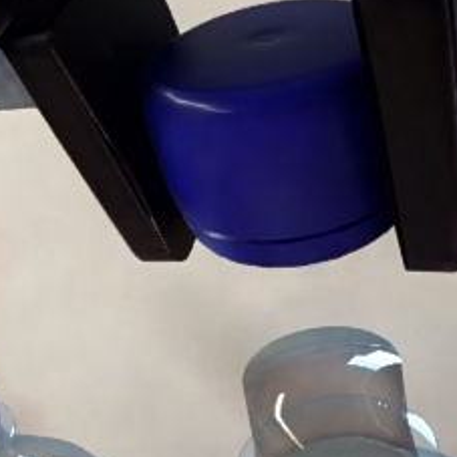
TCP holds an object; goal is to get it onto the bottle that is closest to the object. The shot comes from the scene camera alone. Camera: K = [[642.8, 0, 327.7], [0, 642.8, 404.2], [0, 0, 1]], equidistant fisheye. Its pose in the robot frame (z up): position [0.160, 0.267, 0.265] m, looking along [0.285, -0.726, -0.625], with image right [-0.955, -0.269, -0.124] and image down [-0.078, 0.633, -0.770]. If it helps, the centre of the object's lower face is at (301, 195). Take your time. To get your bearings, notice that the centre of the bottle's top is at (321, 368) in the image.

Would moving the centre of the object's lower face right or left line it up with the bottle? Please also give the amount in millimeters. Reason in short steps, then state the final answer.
Leading end at (301, 195), bottle at (321, 368)
Gap along the axis ≈ 25.0 mm
Pushed straight on, it lands at (326, 357)
Its miss has a component of 6.7 px right
Scale that way ≈ 6.97 px/mm
Offset = 6.7 / 6.97 = 1.0 mm
Final answer: 1.0 mm left

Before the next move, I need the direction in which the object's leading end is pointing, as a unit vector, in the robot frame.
[0.06, -0.26, -0.96]

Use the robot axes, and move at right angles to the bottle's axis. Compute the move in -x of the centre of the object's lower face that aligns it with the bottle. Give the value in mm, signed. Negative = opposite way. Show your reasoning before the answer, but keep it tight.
Move right ≈ -1.0 mm, along [-0.93, -0.36, 0.00]
Move away from the camera ≈ -2.6 mm, along [0.36, -0.93, 0.00]
x: -1.0 × -0.93 + -2.6 × 0.36 = 0.0 mm
Final answer: 0.0

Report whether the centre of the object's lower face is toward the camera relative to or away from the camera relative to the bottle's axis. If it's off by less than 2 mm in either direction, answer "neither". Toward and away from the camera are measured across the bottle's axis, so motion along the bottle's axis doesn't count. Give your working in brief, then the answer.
Leading end at (301, 195), bottle at (321, 368)
Gap along the axis ≈ 25.0 mm
Pushed straight on, it lands at (326, 357)
Its miss has a component of 10.4 px away from the camera
Scale that way ≈ 3.99 px/mm
Offset = 10.4 / 3.99 = 2.6 mm
Final answer: away

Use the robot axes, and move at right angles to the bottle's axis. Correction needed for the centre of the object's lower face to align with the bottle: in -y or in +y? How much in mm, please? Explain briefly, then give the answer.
Move right ≈ -1.0 mm, along [-0.93, -0.36, 0.00]
Move away from the camera ≈ -2.6 mm, along [0.36, -0.93, 0.00]
y: -1.0 × -0.36 + -2.6 × -0.93 = 2.8 mm
Final answer: 2.8 mm +y

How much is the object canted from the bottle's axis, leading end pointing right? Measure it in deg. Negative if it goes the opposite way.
2

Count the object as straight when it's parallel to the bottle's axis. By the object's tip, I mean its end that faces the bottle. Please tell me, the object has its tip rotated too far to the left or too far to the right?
Too far to the right.

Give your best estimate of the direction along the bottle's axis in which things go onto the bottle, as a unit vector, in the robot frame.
[0.00, 0.00, -1.00]

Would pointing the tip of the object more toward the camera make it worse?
No

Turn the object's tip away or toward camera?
toward
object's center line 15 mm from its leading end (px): (279, 90)
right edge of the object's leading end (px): (413, 176)
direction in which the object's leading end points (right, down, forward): [0.14, 0.57, 0.81]
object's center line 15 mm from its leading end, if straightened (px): (282, 80)
